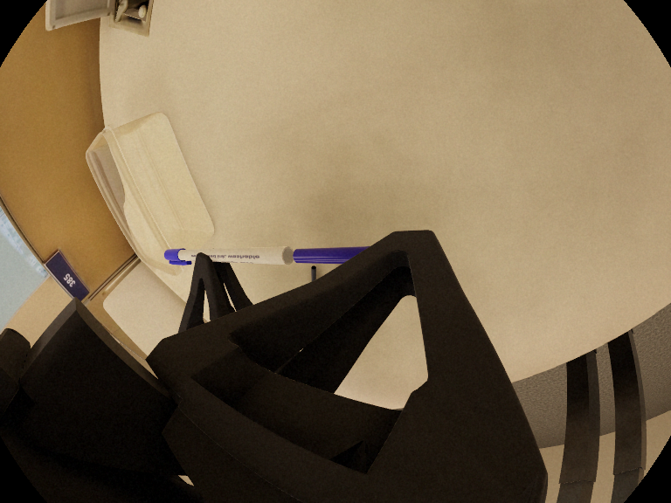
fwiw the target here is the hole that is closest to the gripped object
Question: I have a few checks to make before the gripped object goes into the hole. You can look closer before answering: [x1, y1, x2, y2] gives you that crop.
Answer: [250, 200, 390, 340]
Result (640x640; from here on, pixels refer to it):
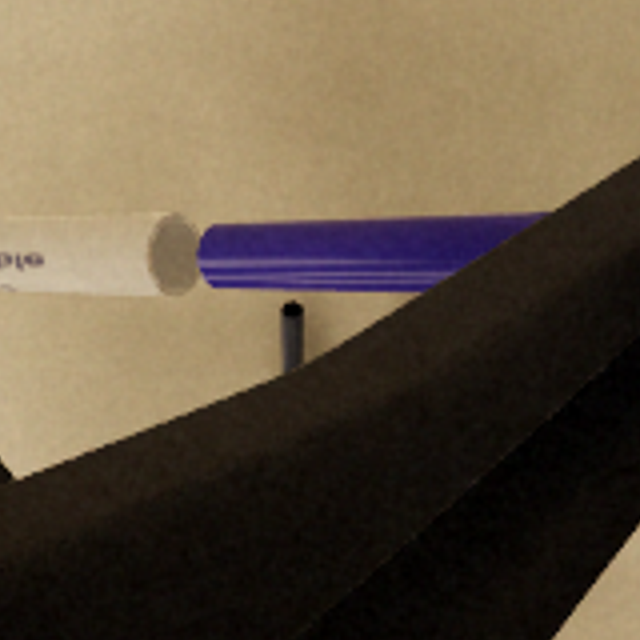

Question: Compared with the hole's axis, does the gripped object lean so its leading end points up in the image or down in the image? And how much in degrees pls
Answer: down, 1°

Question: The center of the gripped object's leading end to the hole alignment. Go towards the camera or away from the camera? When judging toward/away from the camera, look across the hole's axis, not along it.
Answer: away
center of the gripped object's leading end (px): (219, 256)
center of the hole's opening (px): (175, 255)
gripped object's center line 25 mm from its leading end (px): (457, 253)
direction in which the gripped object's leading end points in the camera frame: [-0.83, 0.02, 0.55]

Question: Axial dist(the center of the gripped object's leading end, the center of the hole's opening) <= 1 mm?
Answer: no
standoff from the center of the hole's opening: 9 mm
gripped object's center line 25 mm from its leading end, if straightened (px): (457, 257)
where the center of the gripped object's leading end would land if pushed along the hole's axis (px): (150, 255)
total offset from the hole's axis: 3 mm
